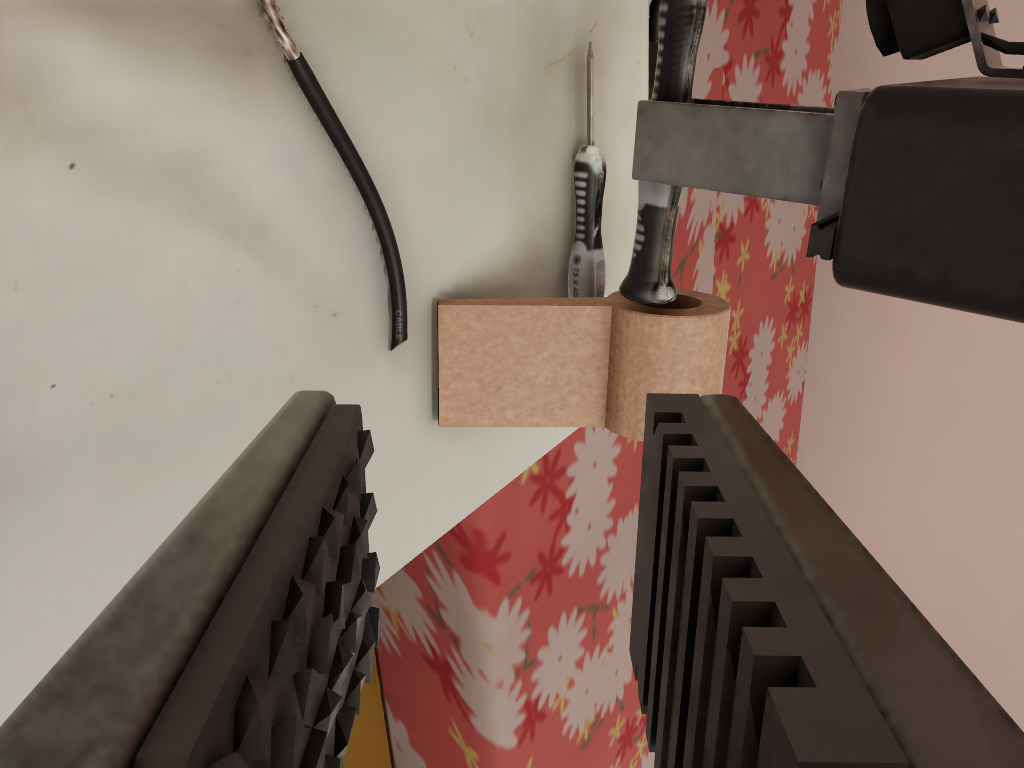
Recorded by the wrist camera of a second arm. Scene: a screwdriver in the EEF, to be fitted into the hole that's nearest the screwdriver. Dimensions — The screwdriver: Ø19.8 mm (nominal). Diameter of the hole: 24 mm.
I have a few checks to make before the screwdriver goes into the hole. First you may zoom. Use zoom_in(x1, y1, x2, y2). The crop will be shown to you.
zoom_in(500, 140, 720, 360)
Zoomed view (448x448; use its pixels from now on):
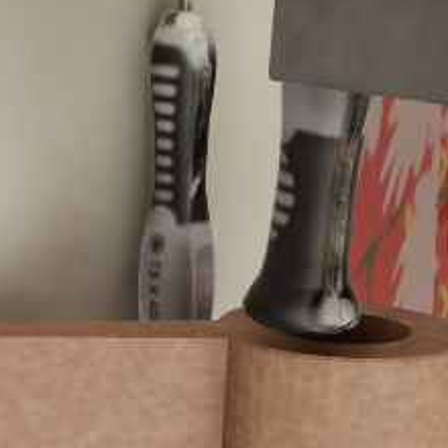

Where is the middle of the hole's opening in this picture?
(341, 327)

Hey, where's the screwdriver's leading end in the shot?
(299, 322)

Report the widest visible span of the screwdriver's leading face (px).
115 px

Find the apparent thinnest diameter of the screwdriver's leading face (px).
31 px

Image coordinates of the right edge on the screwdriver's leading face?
(357, 328)

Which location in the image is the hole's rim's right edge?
(412, 331)

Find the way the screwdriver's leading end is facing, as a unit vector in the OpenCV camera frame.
[-0.06, 0.92, 0.38]

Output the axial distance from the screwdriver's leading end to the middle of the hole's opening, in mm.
4 mm

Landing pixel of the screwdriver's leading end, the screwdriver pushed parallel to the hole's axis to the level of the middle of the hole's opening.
(297, 343)

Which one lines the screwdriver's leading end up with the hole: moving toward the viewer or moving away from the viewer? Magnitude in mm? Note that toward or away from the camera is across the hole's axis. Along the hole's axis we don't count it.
Away, 13 mm

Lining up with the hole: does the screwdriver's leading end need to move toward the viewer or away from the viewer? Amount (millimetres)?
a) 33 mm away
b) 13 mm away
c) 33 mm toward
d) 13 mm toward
b

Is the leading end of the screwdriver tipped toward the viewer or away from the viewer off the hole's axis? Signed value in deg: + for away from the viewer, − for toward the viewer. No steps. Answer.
3

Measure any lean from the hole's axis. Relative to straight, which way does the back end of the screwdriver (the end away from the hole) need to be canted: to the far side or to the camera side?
Far side

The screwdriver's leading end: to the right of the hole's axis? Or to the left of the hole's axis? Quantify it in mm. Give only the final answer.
Left, 7 mm

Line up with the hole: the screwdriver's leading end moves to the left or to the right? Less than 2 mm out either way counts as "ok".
Right

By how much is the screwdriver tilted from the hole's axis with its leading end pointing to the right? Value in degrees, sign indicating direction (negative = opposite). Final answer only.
-3

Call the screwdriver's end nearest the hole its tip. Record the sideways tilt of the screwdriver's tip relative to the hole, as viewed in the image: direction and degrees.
Left, 3°
